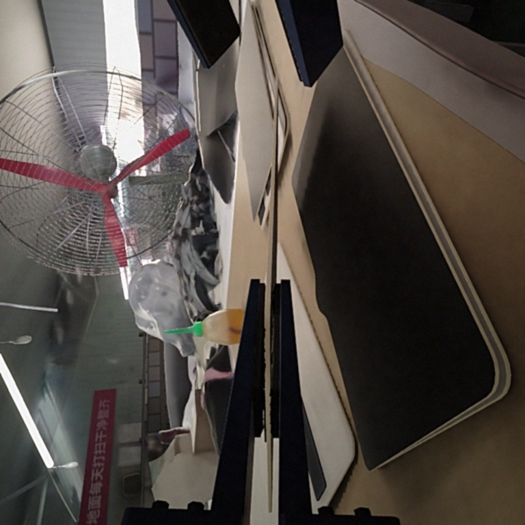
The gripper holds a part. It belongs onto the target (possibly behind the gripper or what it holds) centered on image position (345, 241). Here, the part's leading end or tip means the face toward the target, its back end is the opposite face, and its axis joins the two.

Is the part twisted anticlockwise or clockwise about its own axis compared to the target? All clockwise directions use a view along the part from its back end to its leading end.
anticlockwise

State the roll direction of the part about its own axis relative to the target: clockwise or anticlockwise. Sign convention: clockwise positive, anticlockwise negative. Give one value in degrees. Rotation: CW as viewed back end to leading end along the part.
-14

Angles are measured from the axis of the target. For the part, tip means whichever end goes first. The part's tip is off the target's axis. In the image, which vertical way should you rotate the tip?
Up

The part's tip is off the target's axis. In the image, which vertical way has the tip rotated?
Down

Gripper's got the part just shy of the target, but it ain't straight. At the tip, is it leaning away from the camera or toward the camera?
Toward

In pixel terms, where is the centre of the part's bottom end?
(275, 259)

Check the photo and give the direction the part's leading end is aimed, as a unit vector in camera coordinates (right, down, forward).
[1.00, 0.01, -0.04]

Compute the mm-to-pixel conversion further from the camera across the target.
0.5

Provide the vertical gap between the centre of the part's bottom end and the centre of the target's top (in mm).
52.6 mm

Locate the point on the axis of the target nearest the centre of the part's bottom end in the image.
(275, 243)

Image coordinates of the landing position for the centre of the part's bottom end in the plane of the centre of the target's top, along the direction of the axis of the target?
(345, 257)

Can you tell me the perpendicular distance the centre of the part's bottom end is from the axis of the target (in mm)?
11.2 mm
